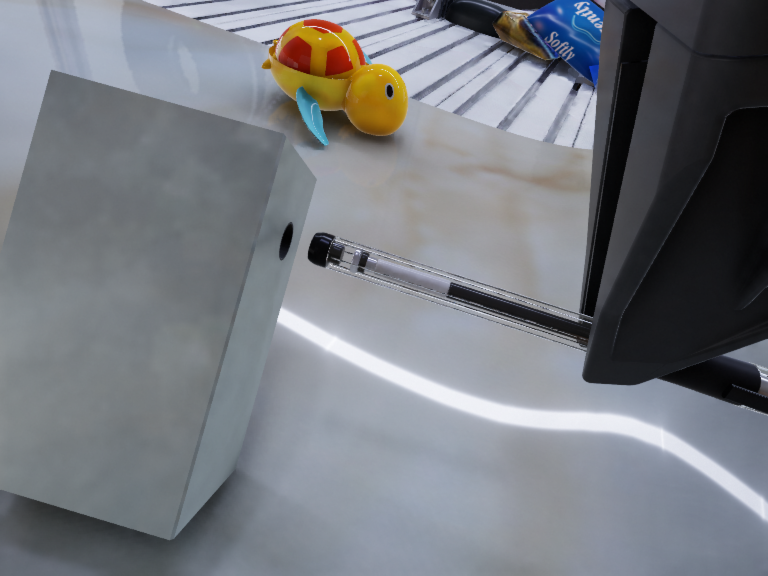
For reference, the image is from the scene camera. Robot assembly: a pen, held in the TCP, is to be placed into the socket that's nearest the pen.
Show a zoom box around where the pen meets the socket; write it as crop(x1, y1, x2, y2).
crop(240, 160, 420, 340)
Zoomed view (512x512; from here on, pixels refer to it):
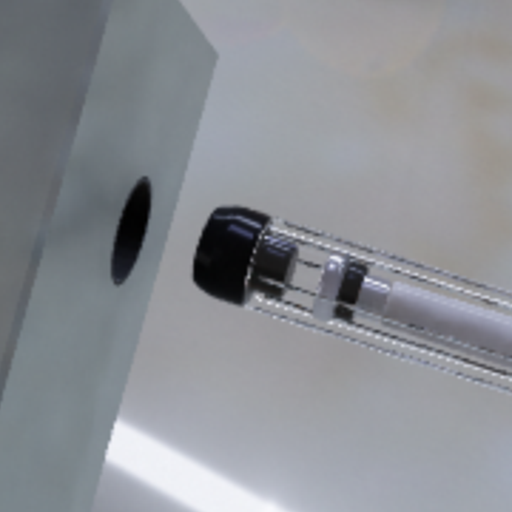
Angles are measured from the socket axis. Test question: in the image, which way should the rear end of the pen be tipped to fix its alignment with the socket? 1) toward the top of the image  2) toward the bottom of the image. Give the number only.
1
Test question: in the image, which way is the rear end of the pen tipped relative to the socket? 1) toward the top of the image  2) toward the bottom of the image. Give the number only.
2
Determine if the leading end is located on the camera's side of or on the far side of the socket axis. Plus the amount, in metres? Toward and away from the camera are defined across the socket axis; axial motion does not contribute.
camera's side, 0.0025 m
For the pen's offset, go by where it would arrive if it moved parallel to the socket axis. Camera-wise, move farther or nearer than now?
Farther
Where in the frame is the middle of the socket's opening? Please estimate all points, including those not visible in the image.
(132, 231)
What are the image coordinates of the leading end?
(205, 245)
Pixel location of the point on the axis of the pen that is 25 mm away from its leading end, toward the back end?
(472, 330)
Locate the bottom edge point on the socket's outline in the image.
(118, 280)
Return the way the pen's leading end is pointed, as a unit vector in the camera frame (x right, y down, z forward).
[-0.95, -0.31, 0.04]
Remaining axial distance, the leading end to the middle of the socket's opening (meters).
0.0073 m
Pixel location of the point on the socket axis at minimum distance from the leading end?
(209, 253)
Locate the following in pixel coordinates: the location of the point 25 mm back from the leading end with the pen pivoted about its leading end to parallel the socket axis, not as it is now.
(475, 321)
